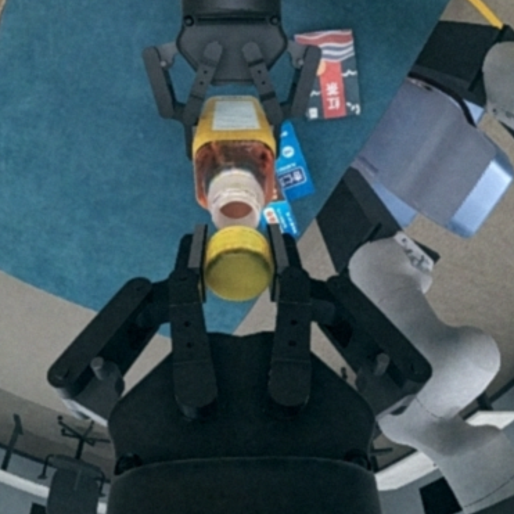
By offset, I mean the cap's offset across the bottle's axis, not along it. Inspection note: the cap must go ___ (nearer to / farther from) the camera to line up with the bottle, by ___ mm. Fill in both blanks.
Nearer to, 6.8 mm

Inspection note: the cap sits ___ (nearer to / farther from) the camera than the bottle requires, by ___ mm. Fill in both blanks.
Farther from, 6.8 mm
